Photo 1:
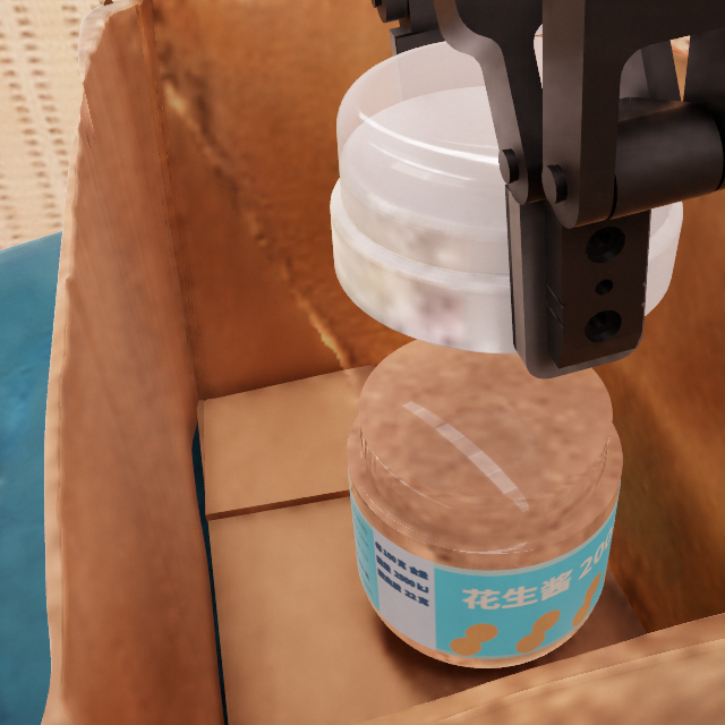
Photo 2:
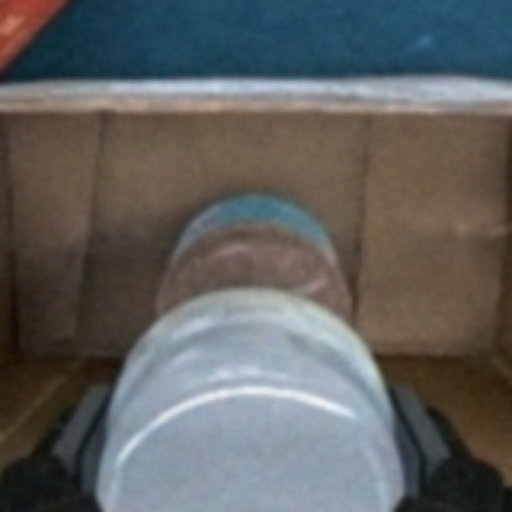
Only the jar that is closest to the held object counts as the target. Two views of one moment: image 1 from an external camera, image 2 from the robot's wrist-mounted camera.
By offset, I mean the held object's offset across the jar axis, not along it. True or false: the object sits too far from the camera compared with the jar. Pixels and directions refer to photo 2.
True

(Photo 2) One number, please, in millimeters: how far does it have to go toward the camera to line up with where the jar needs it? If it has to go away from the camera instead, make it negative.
+2.6 mm

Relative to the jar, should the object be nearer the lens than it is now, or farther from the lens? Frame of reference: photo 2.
Nearer
